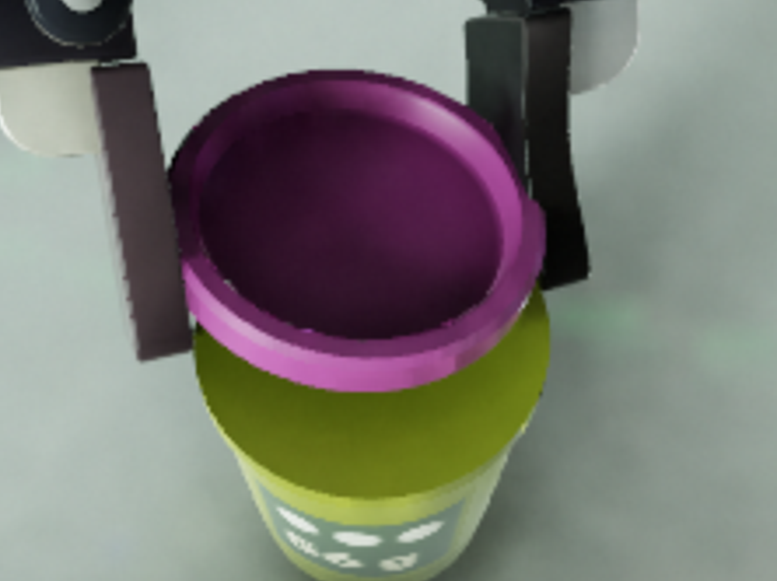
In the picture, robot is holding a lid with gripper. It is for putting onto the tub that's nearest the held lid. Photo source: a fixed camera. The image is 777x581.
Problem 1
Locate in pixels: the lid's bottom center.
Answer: [349, 228]
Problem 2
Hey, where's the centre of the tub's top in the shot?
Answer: [369, 326]
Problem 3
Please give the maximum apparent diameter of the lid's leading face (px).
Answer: 376
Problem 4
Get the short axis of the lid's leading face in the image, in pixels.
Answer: 295
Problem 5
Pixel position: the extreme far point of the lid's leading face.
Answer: [336, 95]
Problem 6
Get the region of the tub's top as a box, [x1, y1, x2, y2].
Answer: [193, 185, 548, 499]
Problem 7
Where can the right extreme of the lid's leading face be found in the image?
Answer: [533, 229]
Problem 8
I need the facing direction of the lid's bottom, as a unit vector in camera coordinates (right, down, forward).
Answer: [-0.08, 0.66, 0.75]
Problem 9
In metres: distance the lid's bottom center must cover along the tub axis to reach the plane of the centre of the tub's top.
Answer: 0.005 m
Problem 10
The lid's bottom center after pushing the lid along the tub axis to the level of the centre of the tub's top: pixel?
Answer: [351, 250]
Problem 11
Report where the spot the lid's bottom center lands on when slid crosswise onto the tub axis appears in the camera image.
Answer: [367, 305]
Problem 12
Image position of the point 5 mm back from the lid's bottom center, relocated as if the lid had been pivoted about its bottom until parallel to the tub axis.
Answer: [347, 206]
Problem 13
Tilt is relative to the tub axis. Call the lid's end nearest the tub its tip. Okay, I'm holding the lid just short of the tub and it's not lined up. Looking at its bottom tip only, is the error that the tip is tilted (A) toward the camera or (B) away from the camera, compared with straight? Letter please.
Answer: A
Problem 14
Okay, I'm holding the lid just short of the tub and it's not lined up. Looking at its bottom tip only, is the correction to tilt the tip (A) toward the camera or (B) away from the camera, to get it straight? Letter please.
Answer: B
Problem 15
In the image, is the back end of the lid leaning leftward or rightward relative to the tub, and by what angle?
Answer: Rightward, 9°
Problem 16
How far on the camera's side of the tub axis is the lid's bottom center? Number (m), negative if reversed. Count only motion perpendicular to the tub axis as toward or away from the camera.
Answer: -0.012
